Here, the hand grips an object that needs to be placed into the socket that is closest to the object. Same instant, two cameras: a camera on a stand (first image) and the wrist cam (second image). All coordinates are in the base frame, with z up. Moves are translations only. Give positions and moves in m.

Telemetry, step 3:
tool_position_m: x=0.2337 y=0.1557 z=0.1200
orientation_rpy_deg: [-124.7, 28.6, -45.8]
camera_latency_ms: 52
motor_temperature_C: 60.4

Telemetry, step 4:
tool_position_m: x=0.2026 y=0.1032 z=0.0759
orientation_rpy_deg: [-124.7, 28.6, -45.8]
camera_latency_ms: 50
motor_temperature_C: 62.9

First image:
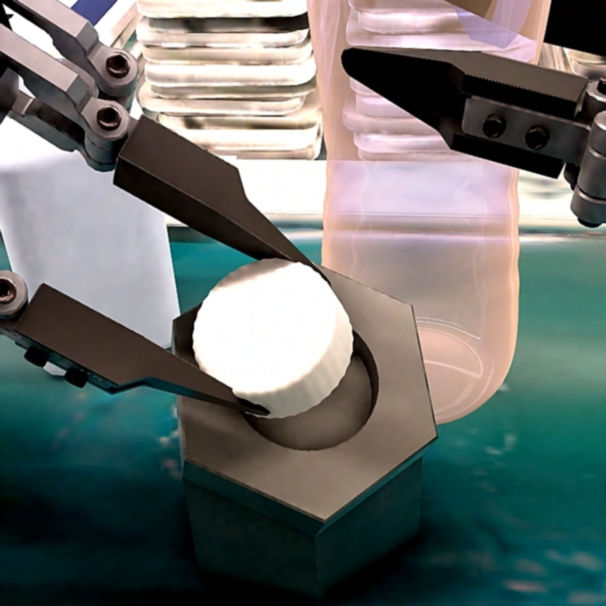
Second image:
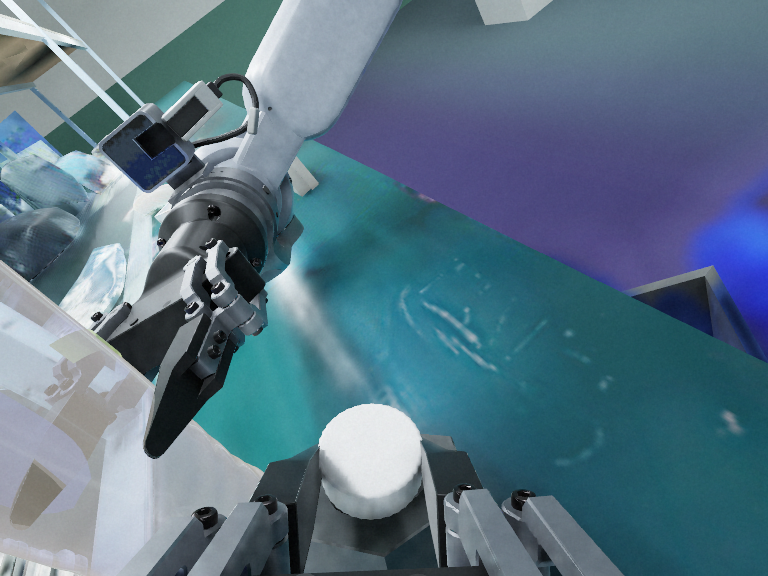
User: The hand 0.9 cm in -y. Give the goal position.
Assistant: x=0.2026 y=0.0942 z=0.0759
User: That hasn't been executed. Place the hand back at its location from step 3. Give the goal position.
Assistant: x=0.2337 y=0.1557 z=0.1200
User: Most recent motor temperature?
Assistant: 62.9 C
